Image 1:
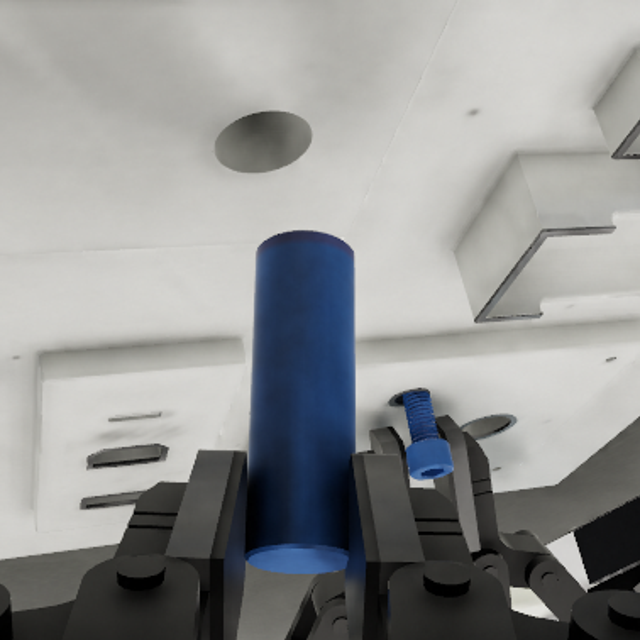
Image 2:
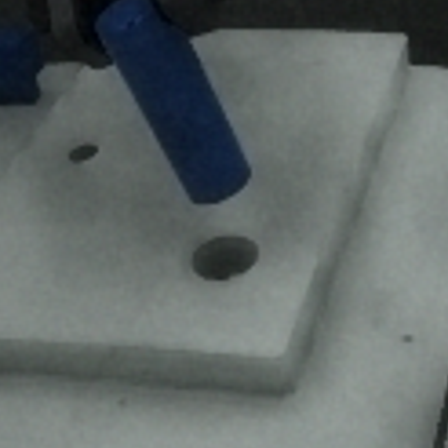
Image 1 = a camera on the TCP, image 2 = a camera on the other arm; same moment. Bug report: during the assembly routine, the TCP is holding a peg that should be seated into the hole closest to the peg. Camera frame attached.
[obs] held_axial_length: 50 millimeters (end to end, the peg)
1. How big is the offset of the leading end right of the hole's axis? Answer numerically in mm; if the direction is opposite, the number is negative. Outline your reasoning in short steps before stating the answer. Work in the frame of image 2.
Leading end at (220, 183), hole at (224, 256)
Gap along the axis ≈ 22.6 mm
Pushed straight in, it lands at (234, 255)
Its miss has a component of 10.2 px right
Scale that way ≈ 4.08 px/mm
Offset = 10.2 / 4.08 = 2.5 mm
So: 2.5
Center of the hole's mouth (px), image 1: (263, 143)
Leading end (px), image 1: (305, 253)
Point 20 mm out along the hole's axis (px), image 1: (287, 243)
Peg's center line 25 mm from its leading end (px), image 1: (302, 397)
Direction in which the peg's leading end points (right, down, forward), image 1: [0.00, -0.92, 0.40]
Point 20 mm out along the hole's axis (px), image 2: (211, 193)
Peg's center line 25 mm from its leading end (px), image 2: (177, 100)
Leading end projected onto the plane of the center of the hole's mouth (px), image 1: (278, 140)
